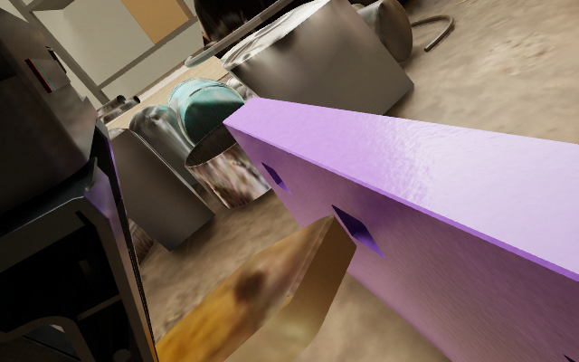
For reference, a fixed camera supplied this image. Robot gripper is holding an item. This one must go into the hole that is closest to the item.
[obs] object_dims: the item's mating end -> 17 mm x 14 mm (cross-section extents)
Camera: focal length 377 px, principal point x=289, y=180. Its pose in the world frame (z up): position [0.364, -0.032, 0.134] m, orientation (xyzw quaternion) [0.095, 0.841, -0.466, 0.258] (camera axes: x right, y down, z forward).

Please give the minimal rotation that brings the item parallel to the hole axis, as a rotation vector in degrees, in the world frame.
[1, -2, 0]
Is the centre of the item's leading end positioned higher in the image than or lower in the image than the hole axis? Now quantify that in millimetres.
2.8 mm higher
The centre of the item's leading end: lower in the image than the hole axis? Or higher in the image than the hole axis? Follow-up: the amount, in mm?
2.8 mm higher
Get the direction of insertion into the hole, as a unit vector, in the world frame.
[-0.84, -0.54, 0.00]
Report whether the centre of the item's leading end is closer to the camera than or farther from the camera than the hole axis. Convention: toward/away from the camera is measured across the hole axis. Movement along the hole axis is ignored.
Closer
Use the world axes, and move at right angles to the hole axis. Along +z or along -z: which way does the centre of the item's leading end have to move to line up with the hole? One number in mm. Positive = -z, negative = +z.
4.9
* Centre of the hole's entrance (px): x=357, y=230
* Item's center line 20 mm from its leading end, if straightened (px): x=292, y=275
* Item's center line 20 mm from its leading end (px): x=294, y=277
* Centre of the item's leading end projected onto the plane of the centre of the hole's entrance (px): x=353, y=221
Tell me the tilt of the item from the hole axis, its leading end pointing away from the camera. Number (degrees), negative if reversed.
-1
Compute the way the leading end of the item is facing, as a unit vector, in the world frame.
[-0.84, -0.55, 0.04]
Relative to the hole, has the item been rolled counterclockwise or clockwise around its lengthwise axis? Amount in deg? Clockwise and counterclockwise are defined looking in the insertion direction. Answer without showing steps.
1° counterclockwise
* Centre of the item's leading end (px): x=344, y=228
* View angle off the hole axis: 78°
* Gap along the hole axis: 3.4 mm
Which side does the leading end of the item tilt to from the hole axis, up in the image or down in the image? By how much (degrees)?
2° up
